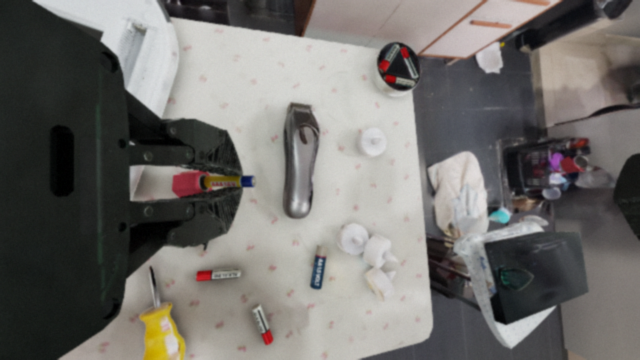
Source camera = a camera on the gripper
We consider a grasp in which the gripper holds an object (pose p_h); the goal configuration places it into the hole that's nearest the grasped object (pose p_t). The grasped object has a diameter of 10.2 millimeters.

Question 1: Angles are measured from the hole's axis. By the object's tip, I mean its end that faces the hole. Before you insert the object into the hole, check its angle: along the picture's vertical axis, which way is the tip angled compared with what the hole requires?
Up

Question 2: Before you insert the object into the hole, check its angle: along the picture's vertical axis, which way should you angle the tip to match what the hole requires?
Down
